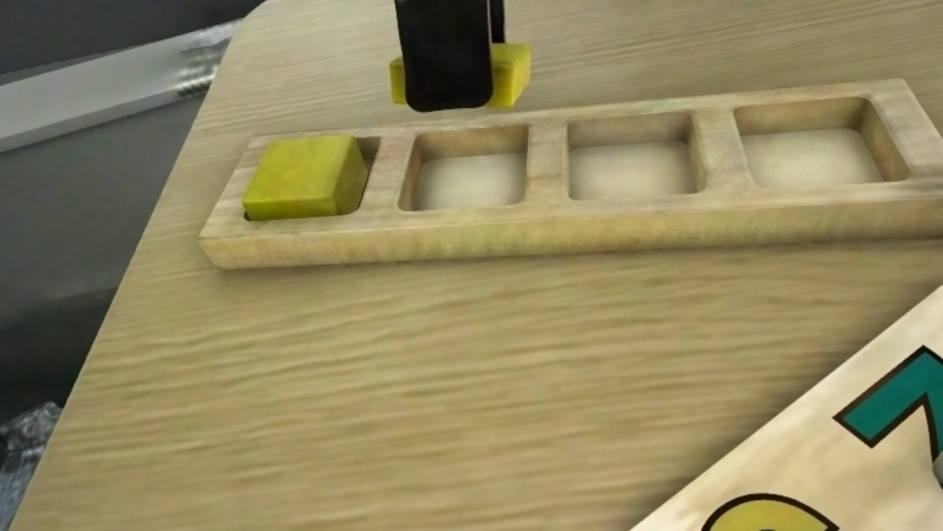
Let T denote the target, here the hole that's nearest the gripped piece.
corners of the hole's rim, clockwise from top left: (415, 132), (529, 123), (524, 204), (395, 212)
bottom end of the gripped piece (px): (464, 93)

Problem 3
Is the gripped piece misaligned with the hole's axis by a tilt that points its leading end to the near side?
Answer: yes

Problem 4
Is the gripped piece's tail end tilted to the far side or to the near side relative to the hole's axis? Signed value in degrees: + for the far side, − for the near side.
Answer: 18.1

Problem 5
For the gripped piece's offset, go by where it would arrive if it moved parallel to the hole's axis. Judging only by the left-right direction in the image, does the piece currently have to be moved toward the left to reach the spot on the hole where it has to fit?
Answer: Yes

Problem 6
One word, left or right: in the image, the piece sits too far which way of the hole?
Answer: right
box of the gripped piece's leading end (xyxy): [391, 79, 530, 109]

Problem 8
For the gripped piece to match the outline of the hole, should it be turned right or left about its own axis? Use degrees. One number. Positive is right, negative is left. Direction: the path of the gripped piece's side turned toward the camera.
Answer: 5.6

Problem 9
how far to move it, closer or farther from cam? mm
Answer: farther, 6.0 mm

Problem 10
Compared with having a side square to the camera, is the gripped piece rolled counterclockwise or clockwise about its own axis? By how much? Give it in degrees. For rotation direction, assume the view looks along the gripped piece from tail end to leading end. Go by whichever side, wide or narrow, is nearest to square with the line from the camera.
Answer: clockwise, 14.0°

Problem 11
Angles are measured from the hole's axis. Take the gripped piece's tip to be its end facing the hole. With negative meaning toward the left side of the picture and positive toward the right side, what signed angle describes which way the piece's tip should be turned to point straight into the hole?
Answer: +10.4°

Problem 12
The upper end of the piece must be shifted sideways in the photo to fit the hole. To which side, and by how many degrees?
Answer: Left, 10.4°
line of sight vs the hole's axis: 52.6°
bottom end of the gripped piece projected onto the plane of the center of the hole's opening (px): (481, 174)
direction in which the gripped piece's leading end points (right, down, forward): [0.02, 0.88, 0.47]
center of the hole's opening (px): (465, 165)
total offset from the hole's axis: 7.3 mm
